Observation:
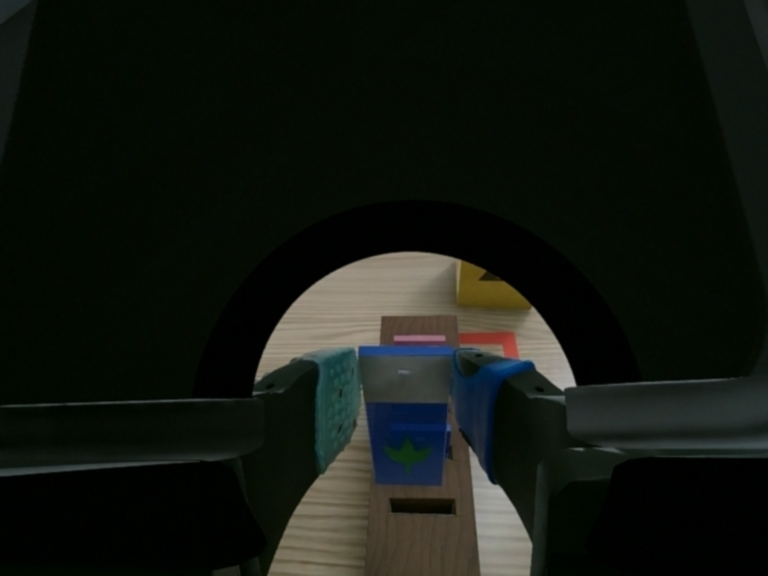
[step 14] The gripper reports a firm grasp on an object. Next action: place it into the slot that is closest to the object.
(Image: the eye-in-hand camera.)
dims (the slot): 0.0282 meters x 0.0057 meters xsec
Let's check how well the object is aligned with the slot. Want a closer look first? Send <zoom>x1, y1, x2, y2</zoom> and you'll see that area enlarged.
<zoom>290, 330, 520, 560</zoom>
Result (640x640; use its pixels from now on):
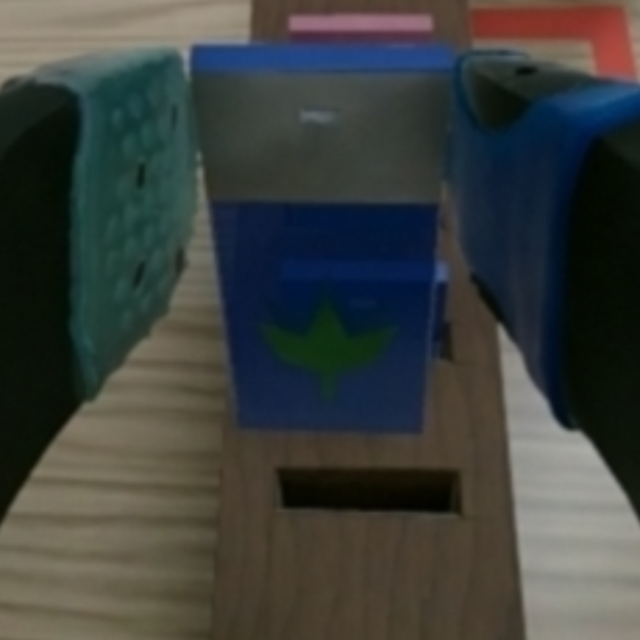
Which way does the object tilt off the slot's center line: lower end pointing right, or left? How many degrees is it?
1° left
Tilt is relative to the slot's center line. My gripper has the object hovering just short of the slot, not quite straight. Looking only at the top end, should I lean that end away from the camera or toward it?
Toward the camera.
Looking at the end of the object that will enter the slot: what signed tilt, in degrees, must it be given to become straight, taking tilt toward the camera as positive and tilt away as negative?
-6°
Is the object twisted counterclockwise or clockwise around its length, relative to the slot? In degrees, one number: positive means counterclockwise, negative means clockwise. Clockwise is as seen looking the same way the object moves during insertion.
0
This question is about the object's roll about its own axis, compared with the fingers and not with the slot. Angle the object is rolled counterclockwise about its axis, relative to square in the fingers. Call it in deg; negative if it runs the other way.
-1
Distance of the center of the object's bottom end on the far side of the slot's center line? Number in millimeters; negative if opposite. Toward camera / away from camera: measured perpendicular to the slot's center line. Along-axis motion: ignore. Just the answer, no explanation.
0
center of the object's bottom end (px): (329, 421)
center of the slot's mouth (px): (365, 491)
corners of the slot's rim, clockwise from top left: (274, 467), (457, 471), (459, 516), (272, 510)
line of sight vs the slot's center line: 17°
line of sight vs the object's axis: 26°
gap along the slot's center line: 30 mm
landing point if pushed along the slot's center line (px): (333, 493)
